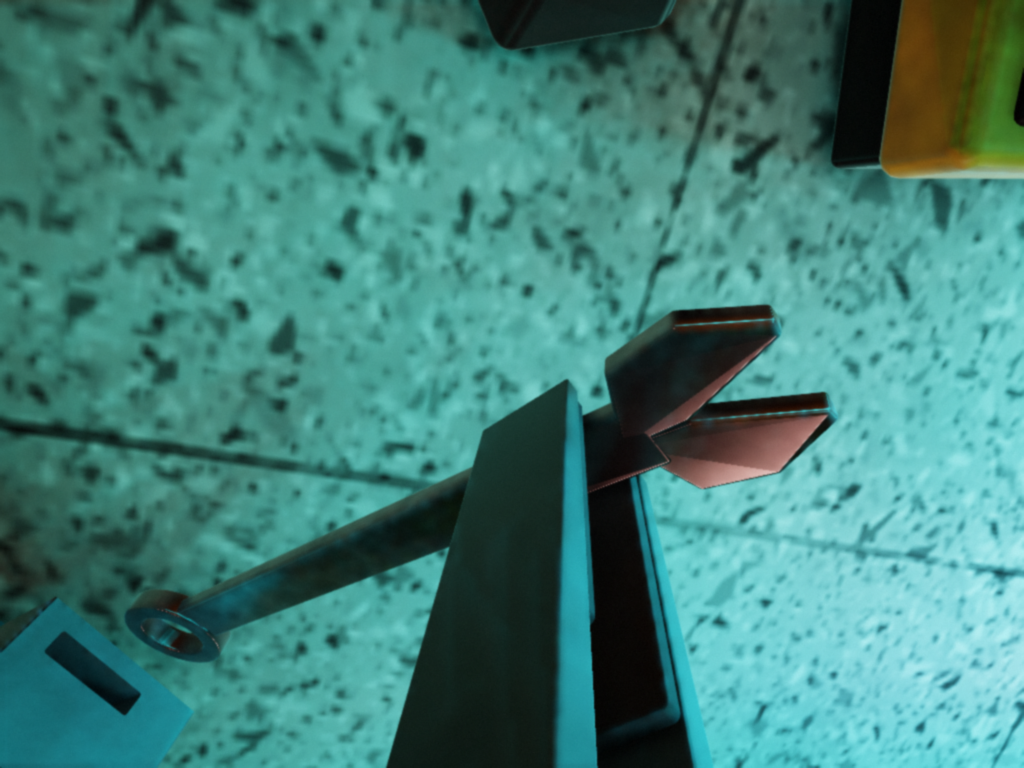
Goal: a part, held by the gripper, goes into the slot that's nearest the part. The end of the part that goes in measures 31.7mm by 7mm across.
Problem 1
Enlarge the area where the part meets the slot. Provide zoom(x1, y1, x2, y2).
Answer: zoom(60, 338, 490, 768)
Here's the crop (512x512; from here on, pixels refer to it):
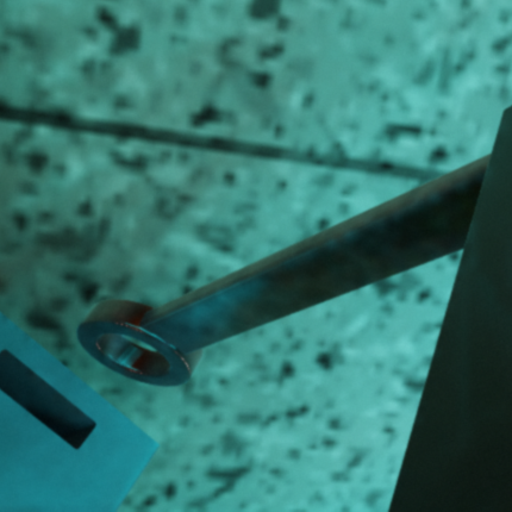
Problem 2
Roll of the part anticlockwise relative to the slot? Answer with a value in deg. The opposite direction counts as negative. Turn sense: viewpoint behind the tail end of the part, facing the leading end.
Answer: 7
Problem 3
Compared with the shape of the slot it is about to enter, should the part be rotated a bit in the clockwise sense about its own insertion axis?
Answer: Yes
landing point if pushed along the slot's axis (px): (99, 361)
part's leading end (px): (113, 355)
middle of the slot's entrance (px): (41, 399)
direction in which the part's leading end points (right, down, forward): [-0.76, 0.40, 0.51]
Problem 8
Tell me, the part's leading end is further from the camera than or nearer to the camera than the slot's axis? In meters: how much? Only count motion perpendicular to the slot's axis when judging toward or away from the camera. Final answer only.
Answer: further, 0.0169 m
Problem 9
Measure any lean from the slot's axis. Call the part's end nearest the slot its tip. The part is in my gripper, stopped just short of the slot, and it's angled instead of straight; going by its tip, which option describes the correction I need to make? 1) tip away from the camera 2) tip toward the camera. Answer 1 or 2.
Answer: 2
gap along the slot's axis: 0.0066 m
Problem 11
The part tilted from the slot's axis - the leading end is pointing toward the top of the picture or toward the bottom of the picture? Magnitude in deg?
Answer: 0°
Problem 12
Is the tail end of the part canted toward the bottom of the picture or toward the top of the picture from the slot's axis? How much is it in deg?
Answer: 0°
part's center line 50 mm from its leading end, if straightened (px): (225, 307)
